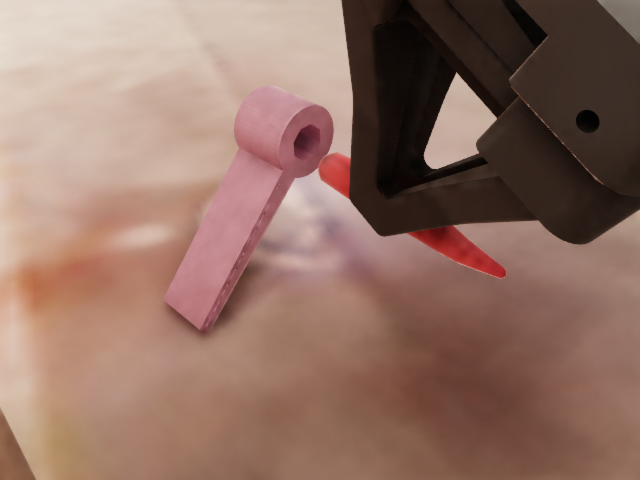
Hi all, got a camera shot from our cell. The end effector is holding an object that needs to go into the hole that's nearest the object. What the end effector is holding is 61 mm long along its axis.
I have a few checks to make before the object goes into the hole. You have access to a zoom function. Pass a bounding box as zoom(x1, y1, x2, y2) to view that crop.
zoom(270, 90, 380, 200)
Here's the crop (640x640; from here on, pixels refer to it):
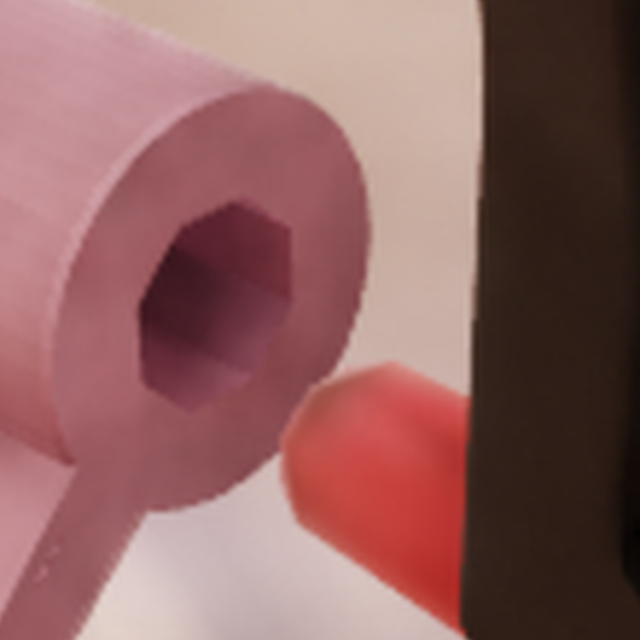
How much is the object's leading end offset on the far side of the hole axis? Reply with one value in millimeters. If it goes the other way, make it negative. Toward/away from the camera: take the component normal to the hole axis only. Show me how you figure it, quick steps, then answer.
Leading end at (300, 413), hole at (216, 305)
Gap along the axis ≈ 5.4 mm
Pushed straight in, it lands at (223, 375)
Its miss has a component of 35.7 px to the far side
Scale that way ≈ 13.08 px/mm
Offset = 35.7 / 13.08 = 2.7 mm
Answer: 2.7
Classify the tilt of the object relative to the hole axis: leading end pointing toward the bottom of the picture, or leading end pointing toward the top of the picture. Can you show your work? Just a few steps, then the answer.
Leading end at (300, 413)
10 mm back along its center line: (453, 508)
If it were straight, that would be at (451, 487)
The difference has a component of 18.2 px toward the bottom of the picture
At about 21.36 px/mm, that's 18.2 / 21.36 = 0.9 mm
Its back end leans asin(0.9 / 10) = 5° that way, so its leading end points toward the top of the picture
Answer: up
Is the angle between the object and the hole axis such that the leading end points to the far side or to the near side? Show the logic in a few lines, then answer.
If it were straight, the object would be seen about 52° from end-on
It's seen about 58° from end-on
Its back end leans 58 - 52 = 6° to the far side, so its leading end points to the near side
Answer: near side
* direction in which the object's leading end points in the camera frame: [-0.72, -0.51, 0.48]
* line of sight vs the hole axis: 50°
